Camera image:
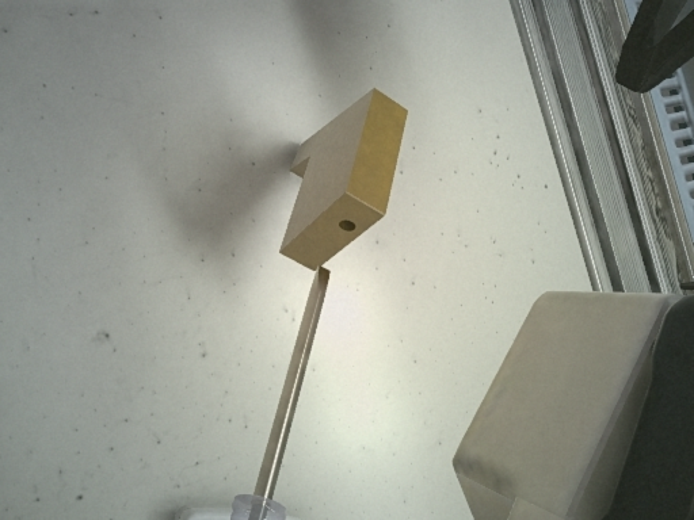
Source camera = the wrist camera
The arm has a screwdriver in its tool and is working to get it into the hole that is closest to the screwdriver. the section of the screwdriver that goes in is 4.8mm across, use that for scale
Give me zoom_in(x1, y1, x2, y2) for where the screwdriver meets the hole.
zoom_in(230, 170, 450, 390)
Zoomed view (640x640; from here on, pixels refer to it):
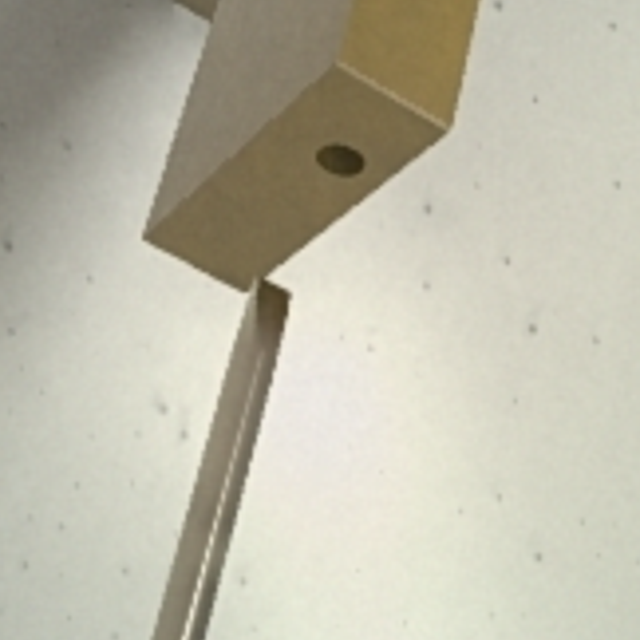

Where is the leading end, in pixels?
[273, 284]

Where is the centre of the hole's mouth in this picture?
[340, 160]

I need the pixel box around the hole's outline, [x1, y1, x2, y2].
[316, 143, 365, 176]

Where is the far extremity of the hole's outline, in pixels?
[336, 175]

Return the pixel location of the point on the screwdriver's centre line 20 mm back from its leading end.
[229, 447]

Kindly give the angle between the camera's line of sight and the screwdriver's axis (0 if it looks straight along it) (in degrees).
56 degrees

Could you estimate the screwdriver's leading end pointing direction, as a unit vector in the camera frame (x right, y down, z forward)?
[0.20, -0.80, 0.57]

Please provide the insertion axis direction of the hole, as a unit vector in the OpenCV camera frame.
[0.20, -0.79, 0.58]

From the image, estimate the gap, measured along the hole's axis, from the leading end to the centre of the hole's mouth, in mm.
20.0 mm

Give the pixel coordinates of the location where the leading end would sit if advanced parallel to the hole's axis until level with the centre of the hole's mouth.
[312, 140]

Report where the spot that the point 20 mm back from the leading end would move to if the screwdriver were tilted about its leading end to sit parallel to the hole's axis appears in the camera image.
[229, 446]

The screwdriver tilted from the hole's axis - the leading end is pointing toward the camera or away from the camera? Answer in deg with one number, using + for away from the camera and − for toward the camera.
0

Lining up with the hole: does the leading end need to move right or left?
right

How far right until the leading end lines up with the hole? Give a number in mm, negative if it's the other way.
+3.6

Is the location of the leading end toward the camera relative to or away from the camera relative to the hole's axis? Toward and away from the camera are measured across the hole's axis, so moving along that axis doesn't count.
toward

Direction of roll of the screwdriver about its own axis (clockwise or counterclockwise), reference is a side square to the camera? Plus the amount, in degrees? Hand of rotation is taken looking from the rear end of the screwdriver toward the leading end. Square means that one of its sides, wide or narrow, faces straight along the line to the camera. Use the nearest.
Hard to tell from this view: somewhere between 32 degrees clockwise and 3 degrees counterclockwise. I'd look again from closer, or from another side.

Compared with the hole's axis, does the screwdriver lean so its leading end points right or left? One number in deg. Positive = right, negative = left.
0

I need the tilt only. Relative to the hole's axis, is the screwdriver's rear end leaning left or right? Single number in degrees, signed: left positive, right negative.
0
